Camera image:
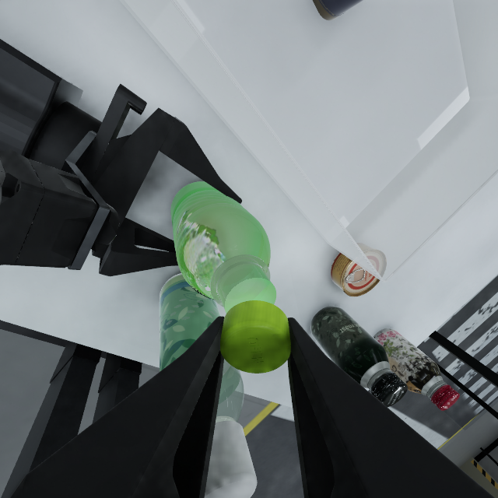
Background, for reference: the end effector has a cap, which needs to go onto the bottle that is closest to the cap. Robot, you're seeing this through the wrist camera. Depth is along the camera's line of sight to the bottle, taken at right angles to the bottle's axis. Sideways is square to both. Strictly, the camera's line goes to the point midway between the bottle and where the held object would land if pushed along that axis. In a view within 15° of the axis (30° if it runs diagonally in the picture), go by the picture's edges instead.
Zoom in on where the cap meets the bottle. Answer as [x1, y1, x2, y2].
[190, 260, 310, 380]
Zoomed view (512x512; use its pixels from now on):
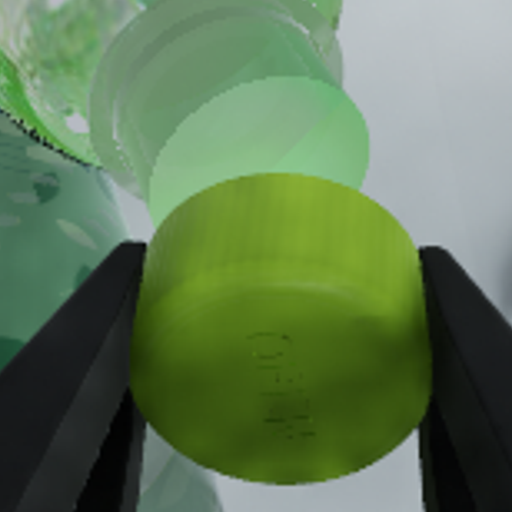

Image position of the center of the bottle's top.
(263, 177)

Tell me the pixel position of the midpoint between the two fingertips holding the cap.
(281, 288)

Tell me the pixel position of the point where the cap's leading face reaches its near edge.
(232, 178)

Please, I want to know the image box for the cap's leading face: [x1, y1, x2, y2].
[143, 173, 423, 382]

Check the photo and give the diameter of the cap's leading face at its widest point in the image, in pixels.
280 px

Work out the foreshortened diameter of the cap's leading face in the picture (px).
208 px

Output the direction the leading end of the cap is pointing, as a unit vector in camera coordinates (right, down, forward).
[0.05, -0.44, 0.89]

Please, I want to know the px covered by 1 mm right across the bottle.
9.2

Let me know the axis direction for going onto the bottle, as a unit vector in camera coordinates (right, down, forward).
[-0.33, -0.41, 0.85]

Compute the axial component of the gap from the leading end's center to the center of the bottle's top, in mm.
6 mm

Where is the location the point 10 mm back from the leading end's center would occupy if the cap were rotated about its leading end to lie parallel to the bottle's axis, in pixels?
(318, 354)

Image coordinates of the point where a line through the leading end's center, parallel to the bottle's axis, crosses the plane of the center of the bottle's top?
(263, 247)

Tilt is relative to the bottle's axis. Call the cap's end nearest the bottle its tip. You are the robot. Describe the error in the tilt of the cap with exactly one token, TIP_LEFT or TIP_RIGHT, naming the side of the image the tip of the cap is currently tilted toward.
TIP_RIGHT

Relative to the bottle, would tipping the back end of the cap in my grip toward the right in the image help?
Yes

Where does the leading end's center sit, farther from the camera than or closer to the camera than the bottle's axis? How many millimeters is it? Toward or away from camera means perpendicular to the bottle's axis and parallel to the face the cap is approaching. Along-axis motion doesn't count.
Farther, 9 mm

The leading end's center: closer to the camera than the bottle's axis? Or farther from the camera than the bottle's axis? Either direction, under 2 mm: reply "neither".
Farther

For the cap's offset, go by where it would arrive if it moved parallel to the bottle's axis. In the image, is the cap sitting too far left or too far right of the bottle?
Left
